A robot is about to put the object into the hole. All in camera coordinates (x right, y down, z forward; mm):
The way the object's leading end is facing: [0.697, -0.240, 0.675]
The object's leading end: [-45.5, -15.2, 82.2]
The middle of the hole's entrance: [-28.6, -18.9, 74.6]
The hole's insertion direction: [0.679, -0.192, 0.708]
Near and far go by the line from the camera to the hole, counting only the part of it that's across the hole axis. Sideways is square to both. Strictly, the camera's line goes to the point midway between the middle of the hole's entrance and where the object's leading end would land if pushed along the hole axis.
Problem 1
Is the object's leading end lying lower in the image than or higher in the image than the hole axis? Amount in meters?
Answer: 0.0047 m lower
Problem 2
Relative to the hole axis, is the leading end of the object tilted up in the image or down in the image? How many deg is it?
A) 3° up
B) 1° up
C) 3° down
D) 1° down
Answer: A
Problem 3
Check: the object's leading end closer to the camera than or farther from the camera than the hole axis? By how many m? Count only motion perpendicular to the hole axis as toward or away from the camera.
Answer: 0.0170 m farther
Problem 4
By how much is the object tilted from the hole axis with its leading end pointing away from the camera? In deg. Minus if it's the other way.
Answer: -2
